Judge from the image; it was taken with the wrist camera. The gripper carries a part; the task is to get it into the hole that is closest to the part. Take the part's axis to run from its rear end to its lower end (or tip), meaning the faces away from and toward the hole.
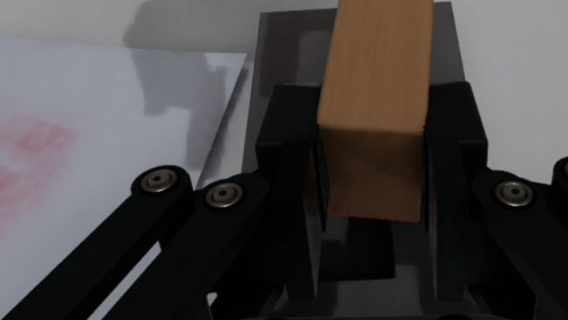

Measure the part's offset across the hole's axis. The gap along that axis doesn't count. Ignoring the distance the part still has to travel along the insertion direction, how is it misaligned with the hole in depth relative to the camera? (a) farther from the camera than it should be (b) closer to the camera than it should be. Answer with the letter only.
a
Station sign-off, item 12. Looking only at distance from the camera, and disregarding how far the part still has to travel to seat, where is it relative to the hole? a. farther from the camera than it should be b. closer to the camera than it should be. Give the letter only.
a
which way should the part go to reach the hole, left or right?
left
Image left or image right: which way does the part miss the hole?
Image right
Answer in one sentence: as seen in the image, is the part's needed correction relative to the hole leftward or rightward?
Its needed correction is leftward.
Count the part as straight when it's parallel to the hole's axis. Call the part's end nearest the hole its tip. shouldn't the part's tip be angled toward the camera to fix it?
yes
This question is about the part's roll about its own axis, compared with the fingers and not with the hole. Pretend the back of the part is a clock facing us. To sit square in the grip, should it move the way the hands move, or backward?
It should move backward, 6.2°.
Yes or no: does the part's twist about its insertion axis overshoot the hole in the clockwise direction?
Yes
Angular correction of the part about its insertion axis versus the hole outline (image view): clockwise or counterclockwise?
counterclockwise
